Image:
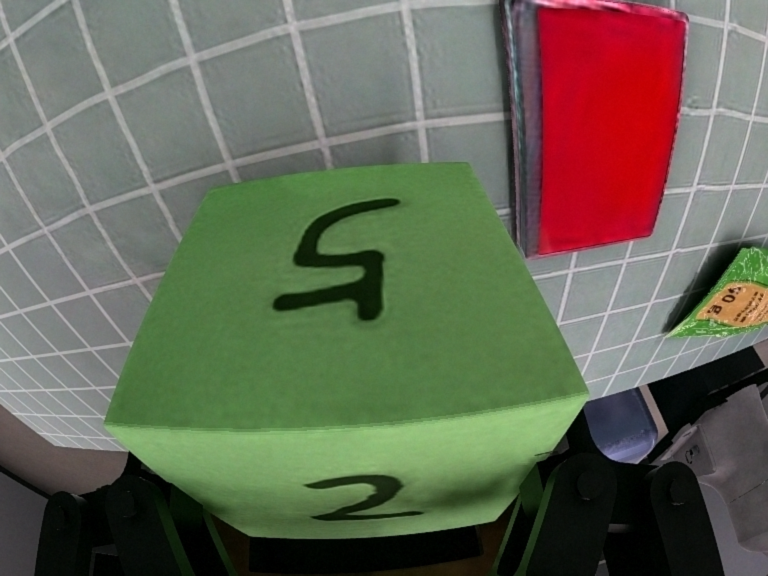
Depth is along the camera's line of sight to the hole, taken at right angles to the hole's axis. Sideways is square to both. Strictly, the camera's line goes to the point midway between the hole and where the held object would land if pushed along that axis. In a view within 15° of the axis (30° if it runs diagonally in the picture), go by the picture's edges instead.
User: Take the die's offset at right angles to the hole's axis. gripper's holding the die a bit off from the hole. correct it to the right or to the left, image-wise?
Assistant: to the left

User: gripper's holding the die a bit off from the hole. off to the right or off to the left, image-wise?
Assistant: to the right

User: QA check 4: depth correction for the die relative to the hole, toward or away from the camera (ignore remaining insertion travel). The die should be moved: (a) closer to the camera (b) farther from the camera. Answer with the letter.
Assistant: a

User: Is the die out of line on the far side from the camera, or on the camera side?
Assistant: On the far side from the camera, 6 mm.

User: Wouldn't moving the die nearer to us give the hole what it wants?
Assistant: Yes

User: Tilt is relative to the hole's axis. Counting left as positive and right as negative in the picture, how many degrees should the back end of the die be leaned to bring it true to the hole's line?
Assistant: 5.5°

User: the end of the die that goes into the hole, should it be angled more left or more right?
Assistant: right
